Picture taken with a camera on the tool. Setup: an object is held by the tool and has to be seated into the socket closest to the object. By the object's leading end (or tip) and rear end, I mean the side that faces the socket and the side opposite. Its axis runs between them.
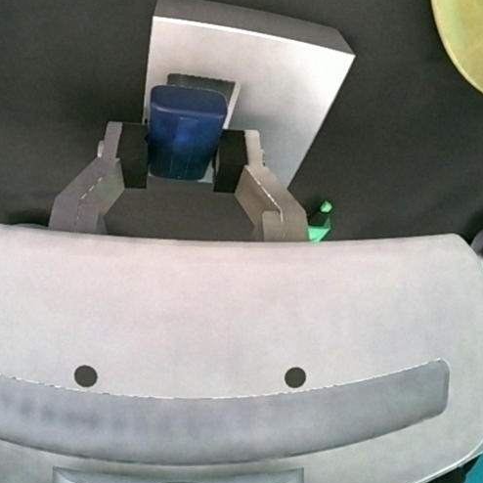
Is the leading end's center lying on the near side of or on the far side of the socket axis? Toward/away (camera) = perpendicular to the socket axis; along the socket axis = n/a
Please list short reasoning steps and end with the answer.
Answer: Leading end at [182, 124], socket at [196, 119]
Gap along the axis ≈ 6.9 mm
Pushed straight in, it lands at [182, 112]
Its miss has a component of 6.9 px to the near side
Scale that way ≈ 2.0 px/mm
Offset = 6.9 / 2.0 = 3.4 mm
Answer: Near side

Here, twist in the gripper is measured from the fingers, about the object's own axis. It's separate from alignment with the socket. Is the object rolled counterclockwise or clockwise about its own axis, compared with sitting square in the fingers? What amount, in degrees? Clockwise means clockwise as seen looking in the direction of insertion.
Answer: 3° clockwise

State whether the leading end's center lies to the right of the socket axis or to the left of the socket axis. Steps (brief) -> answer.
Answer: Leading end at [182, 124], socket at [196, 119]
Gap along the axis ≈ 6.9 mm
Pushed straight in, it lands at [182, 112]
Its miss has a component of 13.6 px left
Scale that way ≈ 2.6 px/mm
Offset = 13.6 / 2.6 = 5.2 mm
Answer: Left

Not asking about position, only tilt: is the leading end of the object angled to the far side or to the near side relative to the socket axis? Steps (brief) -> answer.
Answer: If it were straight, the object would be seen about 41° from end-on
It's seen about 47° from end-on
Its rear end leans 47 - 41 = 6° to the far side, so its leading end points to the near side
Answer: Near side

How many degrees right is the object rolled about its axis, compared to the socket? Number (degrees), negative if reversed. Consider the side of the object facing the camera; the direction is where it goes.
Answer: -1

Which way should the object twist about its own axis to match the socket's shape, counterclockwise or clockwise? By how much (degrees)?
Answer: 1° clockwise

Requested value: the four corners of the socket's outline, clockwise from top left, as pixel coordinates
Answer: [168, 72], [241, 82], [218, 157], [157, 150]

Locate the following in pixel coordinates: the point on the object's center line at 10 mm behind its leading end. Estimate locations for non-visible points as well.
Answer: [180, 144]

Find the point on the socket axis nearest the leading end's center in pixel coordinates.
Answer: [196, 131]
